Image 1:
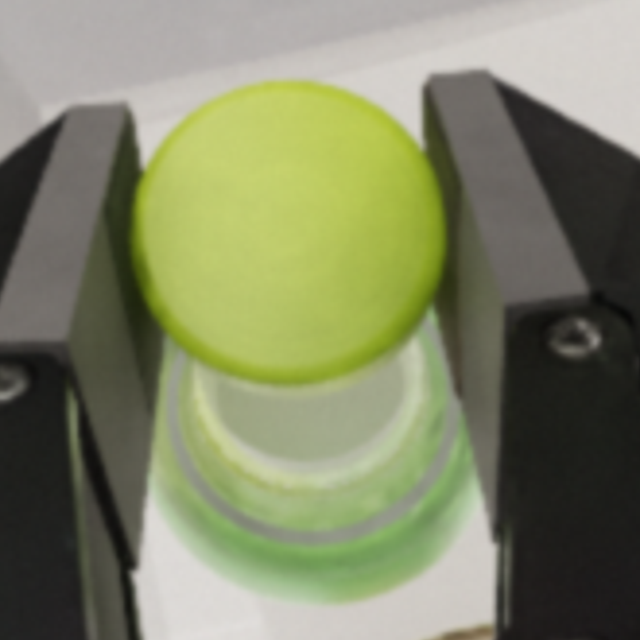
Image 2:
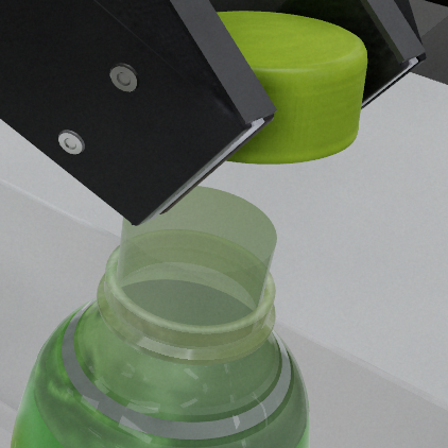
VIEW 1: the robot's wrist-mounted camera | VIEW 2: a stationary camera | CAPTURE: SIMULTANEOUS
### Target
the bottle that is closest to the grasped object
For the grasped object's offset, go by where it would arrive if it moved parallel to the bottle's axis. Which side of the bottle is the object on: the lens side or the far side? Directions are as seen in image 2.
the lens side

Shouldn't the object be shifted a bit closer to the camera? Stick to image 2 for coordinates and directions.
No

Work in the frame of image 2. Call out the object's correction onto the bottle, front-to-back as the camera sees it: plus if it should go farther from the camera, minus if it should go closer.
+3.5 mm

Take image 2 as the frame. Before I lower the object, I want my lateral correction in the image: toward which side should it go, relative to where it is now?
The left.

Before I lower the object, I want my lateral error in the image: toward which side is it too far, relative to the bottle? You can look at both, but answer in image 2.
The right.

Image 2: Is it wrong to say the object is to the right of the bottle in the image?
No

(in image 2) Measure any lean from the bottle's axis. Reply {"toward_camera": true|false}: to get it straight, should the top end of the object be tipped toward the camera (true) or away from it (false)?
{"toward_camera": true}

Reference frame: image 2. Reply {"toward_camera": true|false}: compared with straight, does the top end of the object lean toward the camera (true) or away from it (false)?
{"toward_camera": false}

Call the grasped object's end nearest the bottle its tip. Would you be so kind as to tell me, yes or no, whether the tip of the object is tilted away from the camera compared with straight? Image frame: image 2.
No

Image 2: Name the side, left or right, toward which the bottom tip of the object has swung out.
right

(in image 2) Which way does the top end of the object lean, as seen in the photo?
Left
